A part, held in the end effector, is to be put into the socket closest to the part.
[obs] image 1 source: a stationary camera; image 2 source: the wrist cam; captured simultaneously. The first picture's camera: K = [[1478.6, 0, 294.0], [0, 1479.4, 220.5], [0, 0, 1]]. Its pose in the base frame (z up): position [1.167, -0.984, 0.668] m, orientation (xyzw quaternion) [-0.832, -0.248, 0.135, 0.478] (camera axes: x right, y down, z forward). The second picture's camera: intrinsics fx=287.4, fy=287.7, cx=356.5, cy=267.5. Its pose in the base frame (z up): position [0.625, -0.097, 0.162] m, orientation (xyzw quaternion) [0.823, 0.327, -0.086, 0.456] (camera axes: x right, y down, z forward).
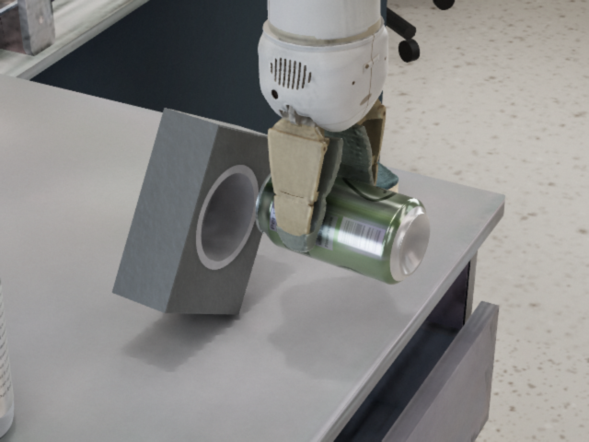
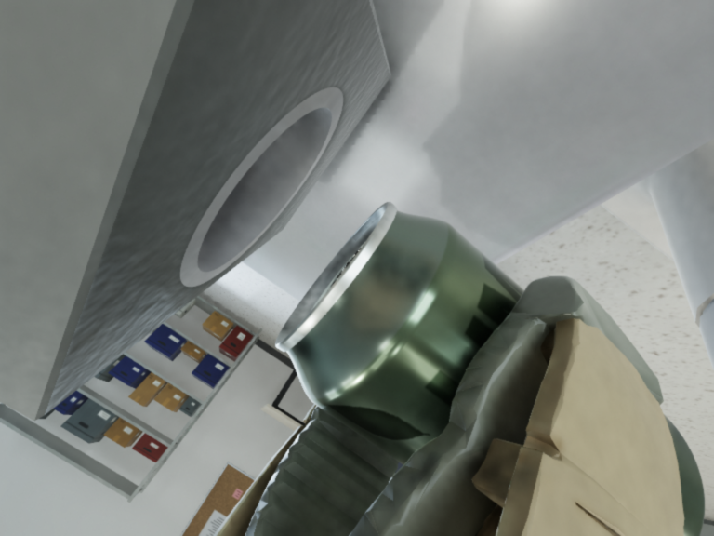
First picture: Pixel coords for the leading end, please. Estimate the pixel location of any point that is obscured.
[274, 199]
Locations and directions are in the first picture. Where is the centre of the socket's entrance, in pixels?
[228, 217]
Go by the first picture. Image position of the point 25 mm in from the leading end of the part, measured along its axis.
[302, 208]
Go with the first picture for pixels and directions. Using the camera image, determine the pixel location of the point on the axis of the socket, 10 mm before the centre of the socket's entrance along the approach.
[238, 221]
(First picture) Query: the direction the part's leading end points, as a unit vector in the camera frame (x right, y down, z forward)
[-0.84, -0.28, 0.46]
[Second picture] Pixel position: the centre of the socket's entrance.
[271, 195]
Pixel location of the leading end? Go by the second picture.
[330, 270]
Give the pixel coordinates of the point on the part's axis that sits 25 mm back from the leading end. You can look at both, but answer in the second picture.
[393, 319]
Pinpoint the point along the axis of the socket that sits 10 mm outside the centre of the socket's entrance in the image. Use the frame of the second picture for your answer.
[293, 213]
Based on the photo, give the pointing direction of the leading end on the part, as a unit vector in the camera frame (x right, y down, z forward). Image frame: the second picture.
[-0.77, -0.62, -0.15]
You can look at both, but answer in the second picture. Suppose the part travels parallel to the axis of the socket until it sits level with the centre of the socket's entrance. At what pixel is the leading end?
[242, 200]
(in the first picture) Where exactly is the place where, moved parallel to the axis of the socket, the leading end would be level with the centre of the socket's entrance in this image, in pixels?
[239, 188]
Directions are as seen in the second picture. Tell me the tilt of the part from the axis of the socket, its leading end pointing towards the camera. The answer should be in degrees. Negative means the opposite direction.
0
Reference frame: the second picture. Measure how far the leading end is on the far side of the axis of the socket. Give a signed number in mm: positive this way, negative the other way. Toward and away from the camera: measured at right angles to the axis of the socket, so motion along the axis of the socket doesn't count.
-23
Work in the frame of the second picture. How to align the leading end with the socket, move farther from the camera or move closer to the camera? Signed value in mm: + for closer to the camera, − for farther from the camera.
-23
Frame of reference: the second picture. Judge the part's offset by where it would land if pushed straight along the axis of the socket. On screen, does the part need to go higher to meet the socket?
Yes
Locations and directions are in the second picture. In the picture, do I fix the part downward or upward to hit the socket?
Fix it upward in the picture.
